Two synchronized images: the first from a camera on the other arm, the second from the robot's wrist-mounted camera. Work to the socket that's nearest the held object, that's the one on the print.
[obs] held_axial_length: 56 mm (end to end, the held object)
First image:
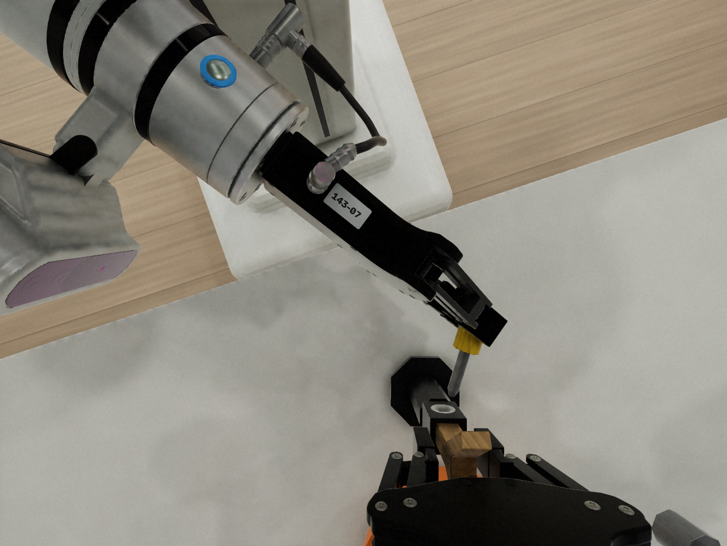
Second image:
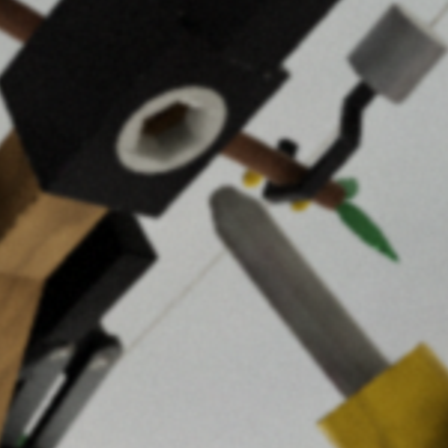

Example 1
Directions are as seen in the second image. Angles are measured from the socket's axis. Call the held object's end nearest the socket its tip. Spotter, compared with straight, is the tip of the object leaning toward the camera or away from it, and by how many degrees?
Toward the camera, 15°
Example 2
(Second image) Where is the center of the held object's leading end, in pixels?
(218, 191)
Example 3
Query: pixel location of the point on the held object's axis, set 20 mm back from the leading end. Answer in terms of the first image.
(461, 363)
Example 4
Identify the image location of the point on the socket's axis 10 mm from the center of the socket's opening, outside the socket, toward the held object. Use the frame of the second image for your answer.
(210, 192)
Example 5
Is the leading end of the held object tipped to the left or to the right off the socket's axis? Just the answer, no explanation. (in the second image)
left
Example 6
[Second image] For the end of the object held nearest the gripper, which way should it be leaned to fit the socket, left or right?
left
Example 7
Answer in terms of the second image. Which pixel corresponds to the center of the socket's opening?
(172, 131)
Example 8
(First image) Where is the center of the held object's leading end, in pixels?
(451, 396)
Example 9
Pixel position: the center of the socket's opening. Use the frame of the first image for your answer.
(442, 408)
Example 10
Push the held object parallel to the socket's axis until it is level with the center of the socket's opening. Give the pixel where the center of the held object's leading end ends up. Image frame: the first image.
(450, 409)
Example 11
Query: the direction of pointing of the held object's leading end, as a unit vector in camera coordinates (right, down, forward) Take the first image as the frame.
[-0.29, 0.96, 0.04]
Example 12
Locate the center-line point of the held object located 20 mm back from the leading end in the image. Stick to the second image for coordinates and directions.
(323, 326)
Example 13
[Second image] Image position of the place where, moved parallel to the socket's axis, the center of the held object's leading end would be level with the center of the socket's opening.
(189, 146)
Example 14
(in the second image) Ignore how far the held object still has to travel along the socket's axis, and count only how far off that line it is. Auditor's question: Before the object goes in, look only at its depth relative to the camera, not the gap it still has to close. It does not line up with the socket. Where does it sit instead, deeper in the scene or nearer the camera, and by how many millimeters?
Deeper in the scene, 4.4 mm
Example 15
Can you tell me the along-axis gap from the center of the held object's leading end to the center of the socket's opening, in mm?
7.6
